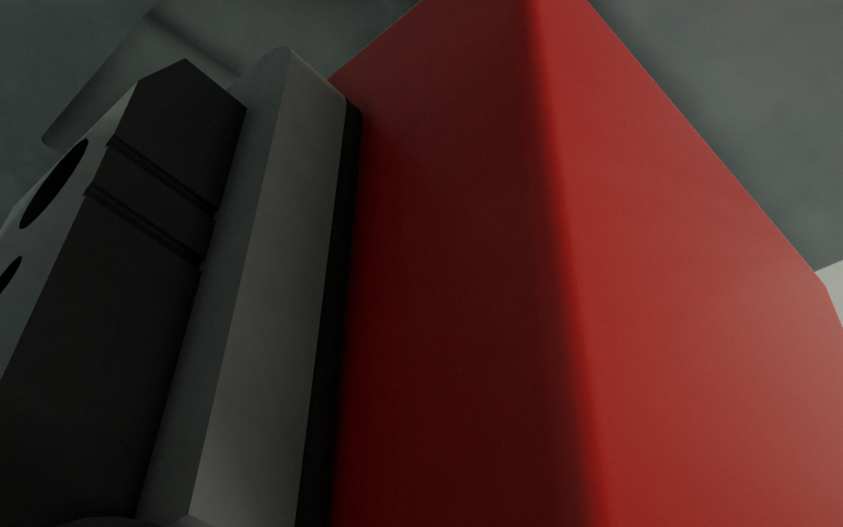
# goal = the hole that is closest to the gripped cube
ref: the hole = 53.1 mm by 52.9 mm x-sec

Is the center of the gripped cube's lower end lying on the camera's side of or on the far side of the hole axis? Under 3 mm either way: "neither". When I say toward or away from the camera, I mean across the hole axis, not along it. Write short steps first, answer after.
Leading end at (474, 264), hole at (353, 140)
Gap along the axis ≈ 20.1 mm
Pushed straight in, it lands at (472, 119)
Its miss has a component of 26.2 px towards the camera
Scale that way ≈ 6.14 px/mm
Offset = 26.2 / 6.14 = 4.3 mm
Answer: camera's side

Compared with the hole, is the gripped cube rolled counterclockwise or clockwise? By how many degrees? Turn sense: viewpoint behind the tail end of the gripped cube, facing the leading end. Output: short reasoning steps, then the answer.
Across its leading end, its midline runs from (307, 364) to (699, 130)
Matched to the hole, that would run from (317, 371) to (689, 118)
So it's rolled about 4° clockwise
Answer: 4° clockwise

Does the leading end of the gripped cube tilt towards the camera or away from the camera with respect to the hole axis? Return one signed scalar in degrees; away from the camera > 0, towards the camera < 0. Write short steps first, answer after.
If it were straight, the gripped cube would be seen about 55° from end-on
It's seen about 46° from end-on
Its tail end leans 55 - 46 = 9° towards the camera, so its leading end points away from the camera
Answer: 9

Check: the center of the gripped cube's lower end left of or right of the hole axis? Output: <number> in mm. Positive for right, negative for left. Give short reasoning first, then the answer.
Leading end at (474, 264), hole at (353, 140)
Gap along the axis ≈ 20.1 mm
Pushed straight in, it lands at (472, 119)
Its miss has a component of 117.9 px right
Scale that way ≈ 8.69 px/mm
Offset = 117.9 / 8.69 = 13.6 mm
Answer: 13.6

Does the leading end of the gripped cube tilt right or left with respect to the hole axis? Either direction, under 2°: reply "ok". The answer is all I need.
ok
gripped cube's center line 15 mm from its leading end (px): (477, 387)
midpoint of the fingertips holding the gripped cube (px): (474, 359)
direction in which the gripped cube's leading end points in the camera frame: [0.03, -0.71, 0.70]
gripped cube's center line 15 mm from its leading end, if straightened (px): (477, 401)
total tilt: 9°
